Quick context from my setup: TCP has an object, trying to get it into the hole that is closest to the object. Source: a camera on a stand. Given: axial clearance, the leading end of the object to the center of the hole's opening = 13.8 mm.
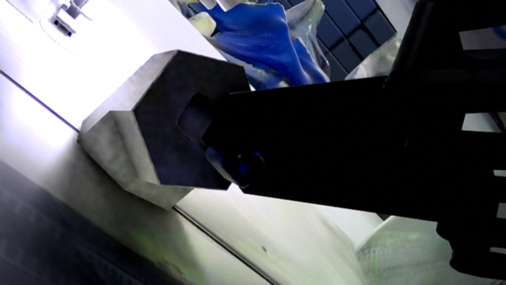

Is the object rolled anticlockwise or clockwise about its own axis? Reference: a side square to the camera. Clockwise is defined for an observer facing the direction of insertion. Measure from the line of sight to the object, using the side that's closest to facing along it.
Clockwise
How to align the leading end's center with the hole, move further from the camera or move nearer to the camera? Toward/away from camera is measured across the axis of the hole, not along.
Nearer
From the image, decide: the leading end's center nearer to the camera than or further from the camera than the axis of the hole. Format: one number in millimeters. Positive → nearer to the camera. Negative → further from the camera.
-3
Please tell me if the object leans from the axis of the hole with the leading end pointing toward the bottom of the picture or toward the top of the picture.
Up
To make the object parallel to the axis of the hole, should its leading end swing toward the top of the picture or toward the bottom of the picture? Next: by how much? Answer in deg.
Down, 9°
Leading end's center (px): (226, 154)
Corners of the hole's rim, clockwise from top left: (198, 88), (233, 121), (209, 155), (172, 123)
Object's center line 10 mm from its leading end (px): (238, 161)
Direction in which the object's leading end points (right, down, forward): [-0.52, -0.21, 0.83]
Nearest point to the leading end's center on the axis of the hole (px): (221, 123)
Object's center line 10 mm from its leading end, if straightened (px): (240, 156)
